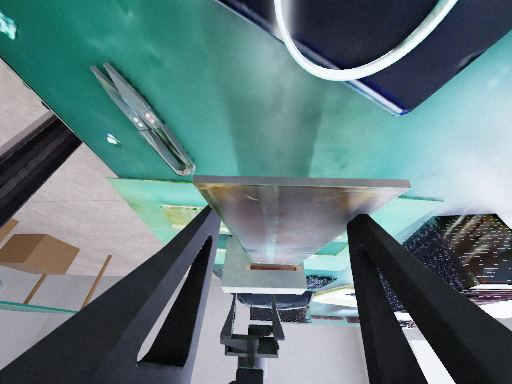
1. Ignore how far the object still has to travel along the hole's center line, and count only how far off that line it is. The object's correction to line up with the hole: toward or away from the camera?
Toward
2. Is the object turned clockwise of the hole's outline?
Yes.
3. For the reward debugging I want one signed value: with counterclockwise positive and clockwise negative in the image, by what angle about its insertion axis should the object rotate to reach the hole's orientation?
2.9°
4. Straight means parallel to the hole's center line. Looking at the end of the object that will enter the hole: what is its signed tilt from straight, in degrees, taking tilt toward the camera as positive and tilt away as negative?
-12.3°
